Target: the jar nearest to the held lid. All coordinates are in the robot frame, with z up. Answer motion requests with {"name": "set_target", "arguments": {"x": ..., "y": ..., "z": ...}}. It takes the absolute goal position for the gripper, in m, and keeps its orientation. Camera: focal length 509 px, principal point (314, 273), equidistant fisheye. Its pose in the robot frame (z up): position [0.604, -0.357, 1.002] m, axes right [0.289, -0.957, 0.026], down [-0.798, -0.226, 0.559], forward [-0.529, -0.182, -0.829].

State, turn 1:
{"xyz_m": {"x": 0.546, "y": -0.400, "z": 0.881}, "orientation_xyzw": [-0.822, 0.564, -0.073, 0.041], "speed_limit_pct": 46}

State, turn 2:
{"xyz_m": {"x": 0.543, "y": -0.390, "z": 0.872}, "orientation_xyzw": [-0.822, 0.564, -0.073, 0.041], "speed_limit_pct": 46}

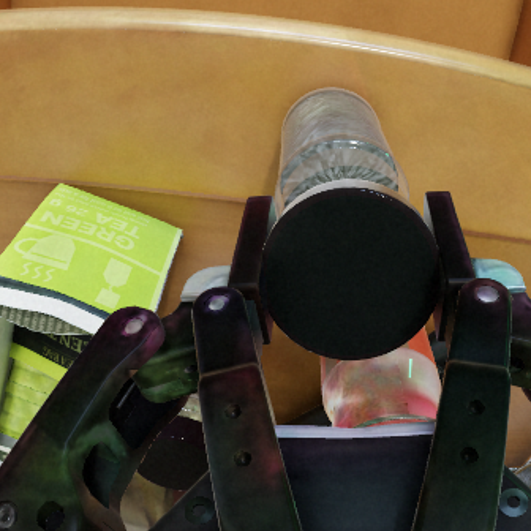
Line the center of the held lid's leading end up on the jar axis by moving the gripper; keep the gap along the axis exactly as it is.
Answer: {"name": "set_target", "arguments": {"x": 0.543, "y": -0.390, "z": 0.872}}

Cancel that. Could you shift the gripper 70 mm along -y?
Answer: {"name": "set_target", "arguments": {"x": 0.543, "y": -0.460, "z": 0.872}}

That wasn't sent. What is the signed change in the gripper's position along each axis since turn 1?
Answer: {"x": -0.003, "y": 0.010, "z": -0.009}
